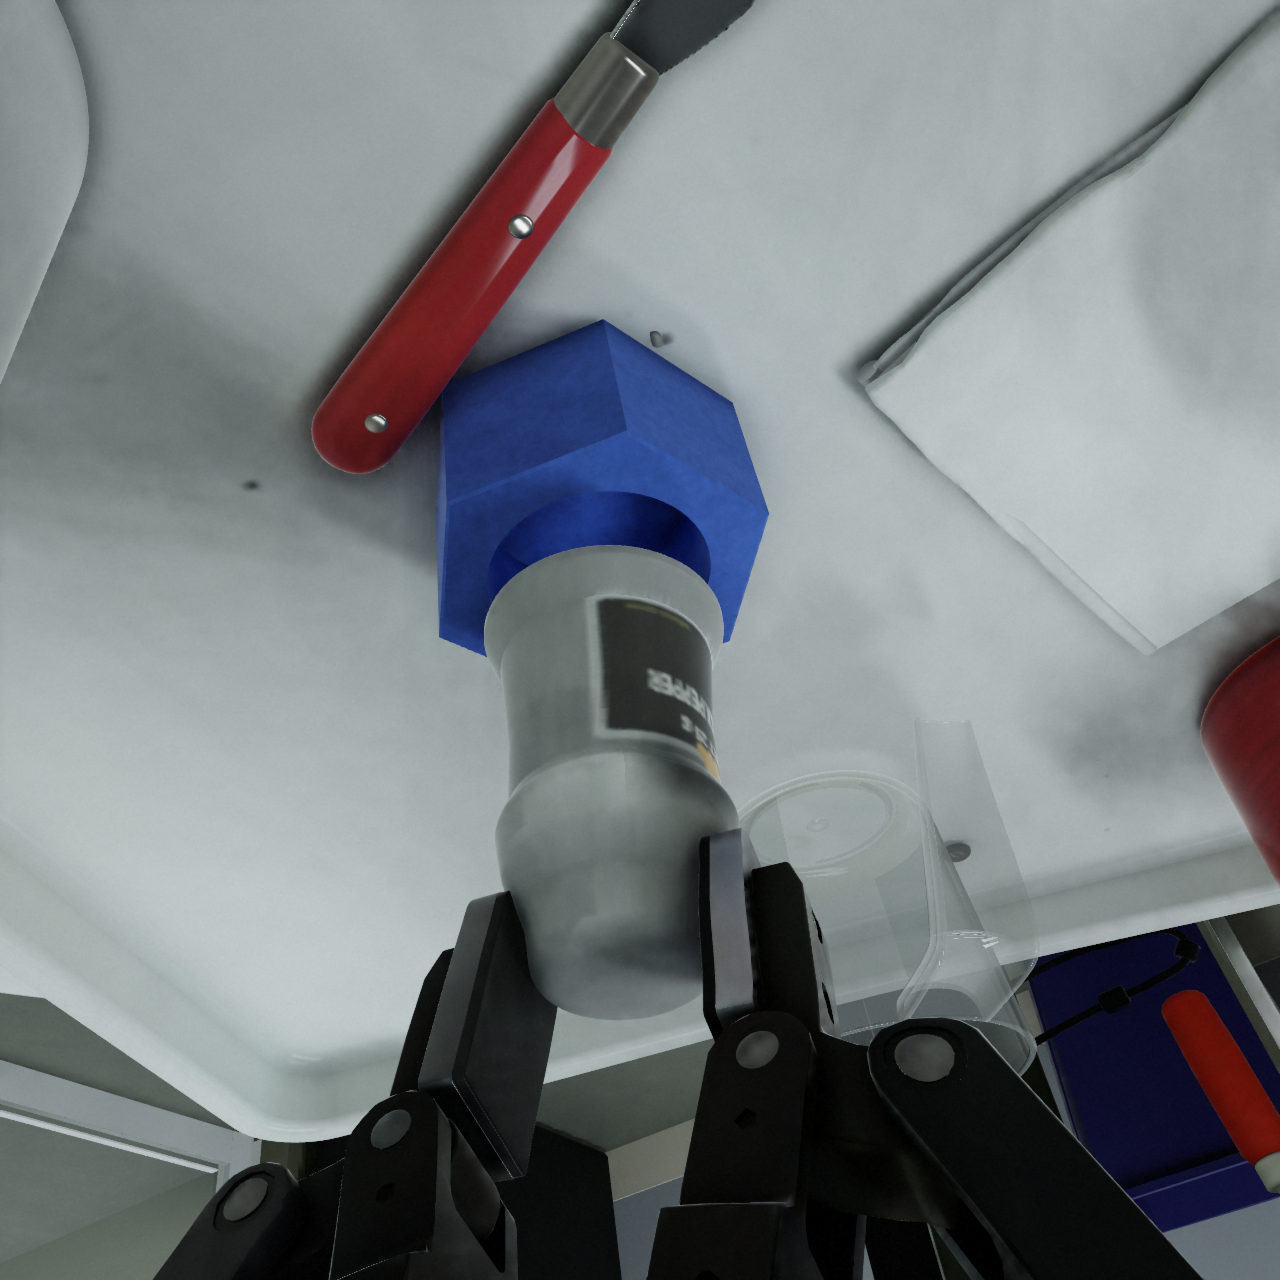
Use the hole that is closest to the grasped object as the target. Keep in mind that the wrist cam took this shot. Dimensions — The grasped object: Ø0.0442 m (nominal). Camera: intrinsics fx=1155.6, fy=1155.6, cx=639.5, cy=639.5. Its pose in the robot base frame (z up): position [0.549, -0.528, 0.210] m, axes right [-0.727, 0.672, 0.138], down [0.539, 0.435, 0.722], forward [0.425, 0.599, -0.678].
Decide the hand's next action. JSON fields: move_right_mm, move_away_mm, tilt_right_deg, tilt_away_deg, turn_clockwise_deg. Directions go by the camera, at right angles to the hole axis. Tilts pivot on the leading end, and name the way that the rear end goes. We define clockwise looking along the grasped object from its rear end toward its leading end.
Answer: {"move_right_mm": 0.9, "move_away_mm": 4.8, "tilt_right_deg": 4, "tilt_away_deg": 0, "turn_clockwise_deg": 0}
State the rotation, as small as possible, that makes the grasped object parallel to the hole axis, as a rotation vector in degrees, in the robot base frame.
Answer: [-3, -3, 0]
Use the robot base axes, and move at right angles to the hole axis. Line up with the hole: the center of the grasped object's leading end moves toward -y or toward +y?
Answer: +y
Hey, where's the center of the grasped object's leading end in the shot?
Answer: [604, 630]
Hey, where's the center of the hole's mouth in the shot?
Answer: [600, 579]
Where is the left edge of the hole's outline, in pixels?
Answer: [489, 597]
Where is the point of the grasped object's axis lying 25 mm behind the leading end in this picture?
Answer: [611, 736]
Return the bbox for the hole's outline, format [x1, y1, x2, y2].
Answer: [487, 491, 710, 655]
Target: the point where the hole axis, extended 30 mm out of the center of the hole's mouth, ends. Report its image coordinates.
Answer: [618, 691]
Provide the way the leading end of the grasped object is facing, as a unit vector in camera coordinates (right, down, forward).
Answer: [-0.07, -0.73, 0.68]
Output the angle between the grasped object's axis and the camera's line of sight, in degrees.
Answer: 46
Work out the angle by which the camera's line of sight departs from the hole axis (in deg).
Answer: 44
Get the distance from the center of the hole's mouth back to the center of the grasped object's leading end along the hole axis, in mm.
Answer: 19
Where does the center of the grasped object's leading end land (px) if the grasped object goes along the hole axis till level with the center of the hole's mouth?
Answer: [592, 562]
